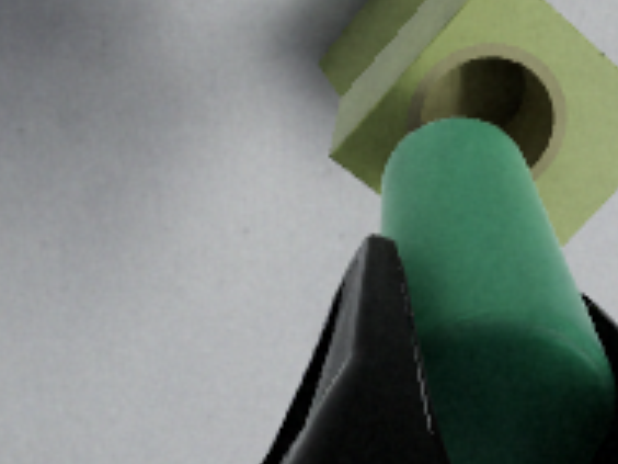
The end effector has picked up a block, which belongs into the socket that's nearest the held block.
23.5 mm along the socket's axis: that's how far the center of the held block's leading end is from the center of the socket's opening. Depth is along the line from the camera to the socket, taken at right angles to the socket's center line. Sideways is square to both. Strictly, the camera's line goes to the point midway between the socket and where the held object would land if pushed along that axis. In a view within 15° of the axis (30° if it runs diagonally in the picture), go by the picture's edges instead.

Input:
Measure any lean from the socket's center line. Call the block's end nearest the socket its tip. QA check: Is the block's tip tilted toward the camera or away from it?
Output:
The tip is tilted 4° toward the camera.
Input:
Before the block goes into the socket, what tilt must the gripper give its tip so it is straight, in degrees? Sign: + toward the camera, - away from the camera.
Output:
-4°
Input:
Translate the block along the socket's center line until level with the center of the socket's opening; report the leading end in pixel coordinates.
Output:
(444, 144)
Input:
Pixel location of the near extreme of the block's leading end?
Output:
(428, 119)
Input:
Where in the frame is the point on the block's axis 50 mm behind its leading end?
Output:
(484, 353)
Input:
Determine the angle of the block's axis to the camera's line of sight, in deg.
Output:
28°
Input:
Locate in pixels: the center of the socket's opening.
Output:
(487, 123)
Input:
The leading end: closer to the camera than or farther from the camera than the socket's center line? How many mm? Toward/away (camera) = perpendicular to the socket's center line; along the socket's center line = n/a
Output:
Farther, 1 mm
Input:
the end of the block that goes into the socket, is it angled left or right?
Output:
right
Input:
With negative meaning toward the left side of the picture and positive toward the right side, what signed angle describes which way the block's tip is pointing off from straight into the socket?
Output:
+3°
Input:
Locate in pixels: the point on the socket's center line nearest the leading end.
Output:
(505, 158)
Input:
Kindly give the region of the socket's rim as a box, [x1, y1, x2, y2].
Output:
[419, 57, 554, 186]
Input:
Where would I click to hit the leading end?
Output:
(454, 182)
